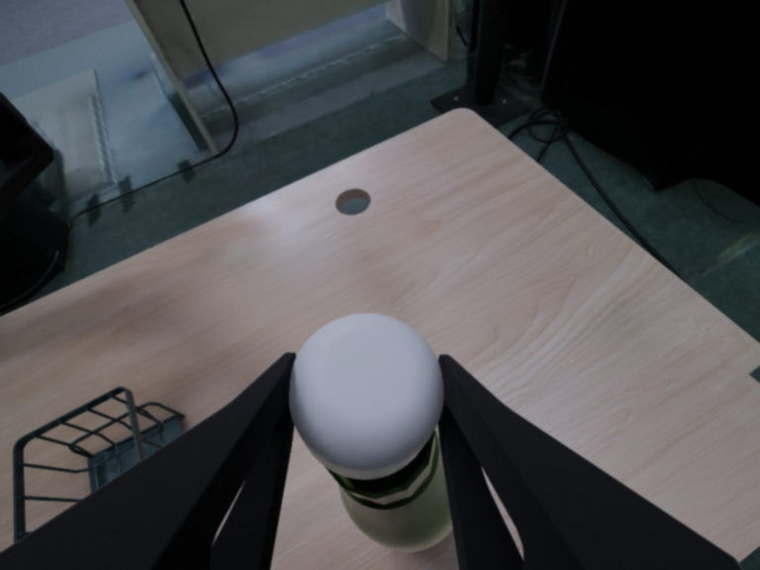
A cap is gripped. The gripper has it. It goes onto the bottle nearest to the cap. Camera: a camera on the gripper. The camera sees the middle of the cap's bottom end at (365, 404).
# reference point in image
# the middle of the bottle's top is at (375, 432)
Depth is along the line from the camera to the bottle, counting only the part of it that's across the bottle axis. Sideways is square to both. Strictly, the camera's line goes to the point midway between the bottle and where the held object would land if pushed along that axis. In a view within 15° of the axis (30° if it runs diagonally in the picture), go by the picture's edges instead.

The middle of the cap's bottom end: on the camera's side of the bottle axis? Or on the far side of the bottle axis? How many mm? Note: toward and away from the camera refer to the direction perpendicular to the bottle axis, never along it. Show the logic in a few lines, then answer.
Lower end at (365, 404), bottle at (375, 432)
Gap along the axis ≈ 5.2 mm
Pushed straight on, it lands at (367, 409)
Its miss has a component of 23.9 px away from the camera
Scale that way ≈ 3.08 px/mm
Offset = 23.9 / 3.08 = 7.8 mm
So: far side, 7.8 mm
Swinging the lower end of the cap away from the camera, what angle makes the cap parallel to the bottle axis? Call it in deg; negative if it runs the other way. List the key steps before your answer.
Lower end at (365, 404)
30 mm back along its center line: (368, 373)
If it were straight, that would be at (348, 372)
The difference has a component of 10.3 px towards the camera
At about 3.67 px/mm, that's 10.3 / 3.67 = 2.8 mm
Its upper end leans asin(2.8 / 30) = 5° that way, so its lower end points away from the camera
So: -5
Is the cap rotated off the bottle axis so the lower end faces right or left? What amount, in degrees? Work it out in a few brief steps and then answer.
Lower end at (365, 404)
30 mm back along its center line: (368, 373)
If it were straight, that would be at (348, 372)
The difference has a component of 16.8 px right
At about 3.95 px/mm, that's 16.8 / 3.95 = 4.3 mm
Its upper end leans asin(4.3 / 30) = 8° that way, so its lower end points left
So: left, 8°
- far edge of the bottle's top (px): (349, 383)
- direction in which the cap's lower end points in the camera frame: [-0.06, 0.52, 0.85]
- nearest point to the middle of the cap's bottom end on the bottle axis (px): (373, 428)
